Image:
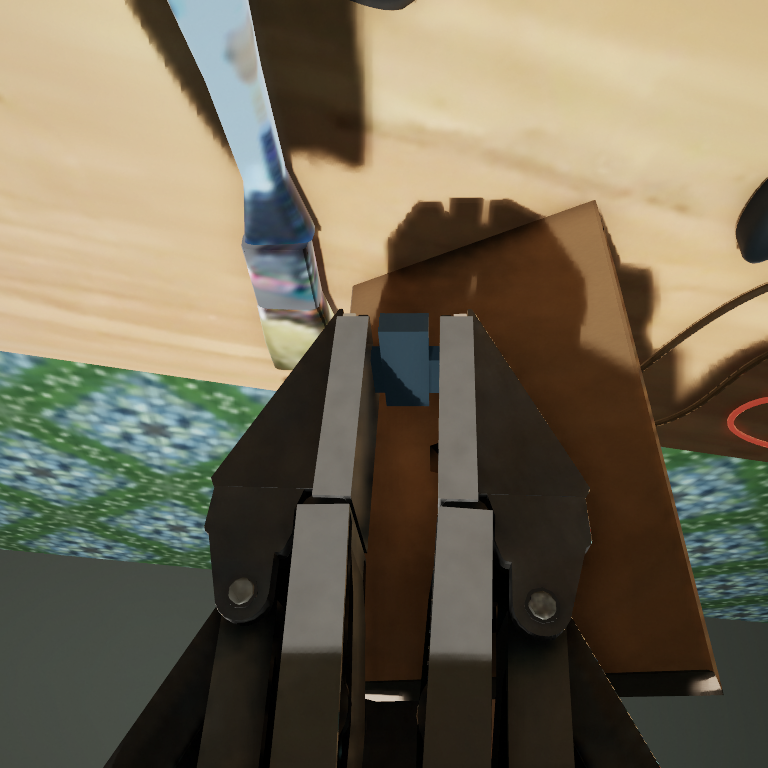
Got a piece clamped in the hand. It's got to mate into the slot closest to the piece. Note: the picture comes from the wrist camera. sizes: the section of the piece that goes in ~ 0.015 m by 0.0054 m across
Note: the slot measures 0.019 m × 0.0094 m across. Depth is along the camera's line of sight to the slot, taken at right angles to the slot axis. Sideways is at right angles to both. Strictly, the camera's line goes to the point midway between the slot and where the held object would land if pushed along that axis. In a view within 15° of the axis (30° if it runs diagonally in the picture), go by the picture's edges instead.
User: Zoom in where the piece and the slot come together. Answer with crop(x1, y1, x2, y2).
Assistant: crop(260, 210, 600, 550)
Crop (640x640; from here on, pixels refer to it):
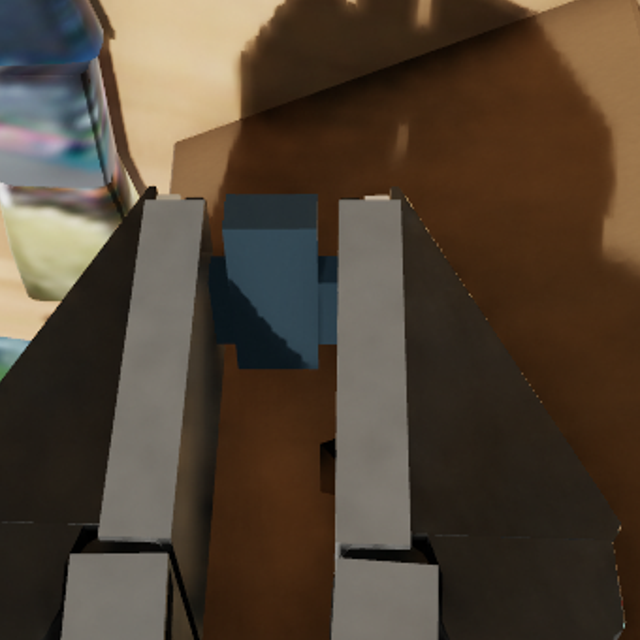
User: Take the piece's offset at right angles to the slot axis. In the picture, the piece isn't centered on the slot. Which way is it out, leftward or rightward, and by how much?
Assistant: Leftward, 1.2 mm
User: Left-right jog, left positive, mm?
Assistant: -1.2 mm
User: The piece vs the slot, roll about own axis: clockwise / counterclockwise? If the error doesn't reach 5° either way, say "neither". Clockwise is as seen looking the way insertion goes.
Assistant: neither
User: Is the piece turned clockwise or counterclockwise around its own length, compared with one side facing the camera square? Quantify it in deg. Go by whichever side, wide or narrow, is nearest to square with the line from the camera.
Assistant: clockwise, 4°
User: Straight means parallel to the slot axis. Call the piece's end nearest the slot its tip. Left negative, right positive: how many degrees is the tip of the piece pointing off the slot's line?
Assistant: -21°
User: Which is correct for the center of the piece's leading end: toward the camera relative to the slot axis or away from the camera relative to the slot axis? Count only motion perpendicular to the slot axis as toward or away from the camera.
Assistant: away
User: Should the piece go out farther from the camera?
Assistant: No
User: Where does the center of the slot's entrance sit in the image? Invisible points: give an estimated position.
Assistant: (386, 457)
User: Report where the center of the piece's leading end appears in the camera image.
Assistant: (278, 350)
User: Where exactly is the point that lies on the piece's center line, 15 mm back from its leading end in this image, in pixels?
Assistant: (273, 266)
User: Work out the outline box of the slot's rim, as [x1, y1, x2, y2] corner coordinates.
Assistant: [320, 416, 457, 497]
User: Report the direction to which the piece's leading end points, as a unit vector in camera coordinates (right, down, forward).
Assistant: [0.07, 0.59, 0.80]
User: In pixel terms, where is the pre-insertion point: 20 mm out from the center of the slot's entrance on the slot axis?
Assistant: (323, 384)
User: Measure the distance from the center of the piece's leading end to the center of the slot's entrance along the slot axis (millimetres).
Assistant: 28.3 mm
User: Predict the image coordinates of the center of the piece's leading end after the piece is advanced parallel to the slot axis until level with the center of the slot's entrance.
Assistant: (373, 457)
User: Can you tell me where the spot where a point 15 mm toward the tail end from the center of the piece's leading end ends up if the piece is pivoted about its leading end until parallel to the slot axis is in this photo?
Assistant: (215, 278)
